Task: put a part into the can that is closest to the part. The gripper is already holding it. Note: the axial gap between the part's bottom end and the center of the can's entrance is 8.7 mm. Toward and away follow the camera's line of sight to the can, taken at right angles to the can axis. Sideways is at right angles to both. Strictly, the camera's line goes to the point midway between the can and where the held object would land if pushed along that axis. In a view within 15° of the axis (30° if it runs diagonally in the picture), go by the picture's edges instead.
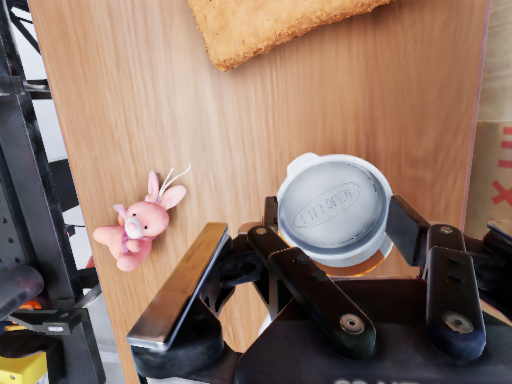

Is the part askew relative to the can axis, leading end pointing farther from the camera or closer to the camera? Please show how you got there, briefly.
If it were straight, the part would be seen about 20° from end-on
It's seen about 27° from end-on
Its rear end leans 27 - 20 = 7° farther from the camera, so its leading end points closer to the camera
Answer: Closer
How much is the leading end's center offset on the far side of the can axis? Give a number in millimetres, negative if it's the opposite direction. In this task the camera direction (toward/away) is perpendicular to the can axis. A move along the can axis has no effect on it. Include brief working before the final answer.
Leading end at (329, 204), can at (343, 234)
Gap along the axis ≈ 8.7 mm
Pushed straight in, it lands at (327, 200)
Its miss has a component of 37.2 px closer to the camera
Scale that way ≈ 1.48 px/mm
Offset = 37.2 / 1.48 = 25.1 mm
Answer: -25.1
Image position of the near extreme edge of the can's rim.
(324, 192)
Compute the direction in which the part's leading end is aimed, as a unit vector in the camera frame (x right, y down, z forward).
[0.06, -0.39, 0.92]
